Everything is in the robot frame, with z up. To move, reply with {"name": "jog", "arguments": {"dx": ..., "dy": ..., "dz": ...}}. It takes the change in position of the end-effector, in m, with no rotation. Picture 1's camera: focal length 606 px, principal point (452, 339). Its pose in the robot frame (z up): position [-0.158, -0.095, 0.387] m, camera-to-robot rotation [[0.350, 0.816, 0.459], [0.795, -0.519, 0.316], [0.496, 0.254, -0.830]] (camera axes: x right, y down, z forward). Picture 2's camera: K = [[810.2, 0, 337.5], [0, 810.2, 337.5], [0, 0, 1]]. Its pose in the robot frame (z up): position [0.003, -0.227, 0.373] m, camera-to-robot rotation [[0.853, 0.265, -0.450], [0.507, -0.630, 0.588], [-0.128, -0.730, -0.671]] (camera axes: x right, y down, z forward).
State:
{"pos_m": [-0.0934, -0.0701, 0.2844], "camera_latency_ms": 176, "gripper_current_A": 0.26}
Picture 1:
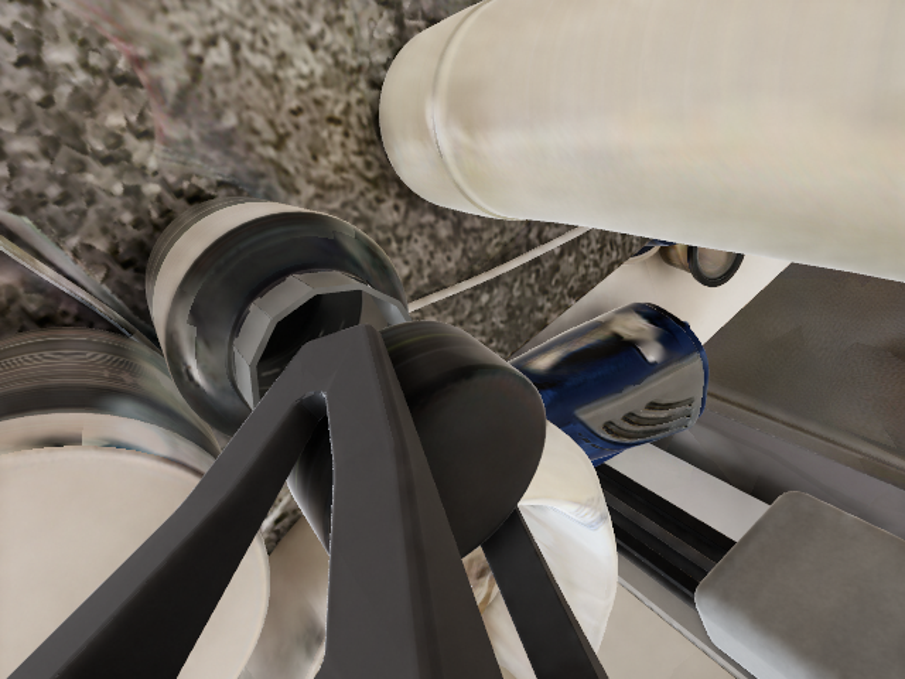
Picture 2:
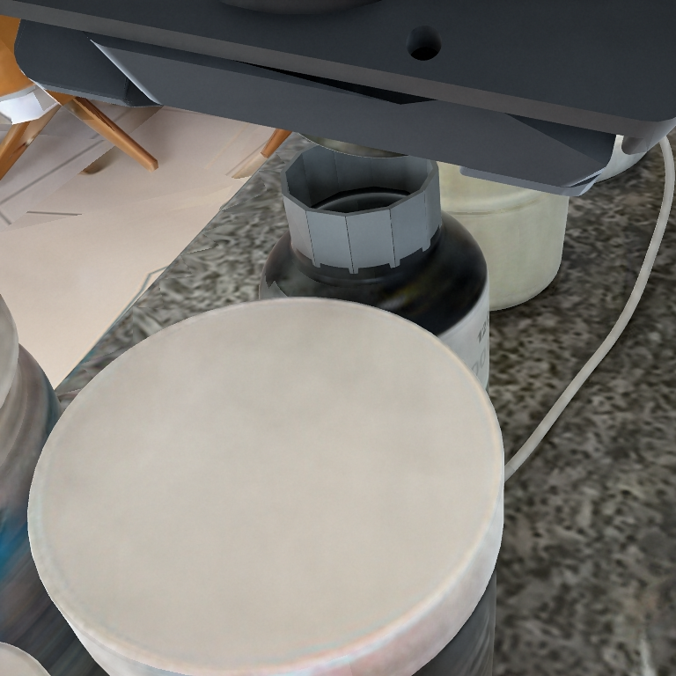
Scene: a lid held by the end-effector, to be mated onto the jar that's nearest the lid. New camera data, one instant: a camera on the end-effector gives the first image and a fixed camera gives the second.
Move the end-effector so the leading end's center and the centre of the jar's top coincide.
{"name": "jog", "arguments": {"dx": -0.0059, "dy": -0.0009, "dz": -0.0200}}

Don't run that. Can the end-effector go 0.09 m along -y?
{"name": "jog", "arguments": {"dx": 0.0000, "dy": -0.0900, "dz": 0.0000}}
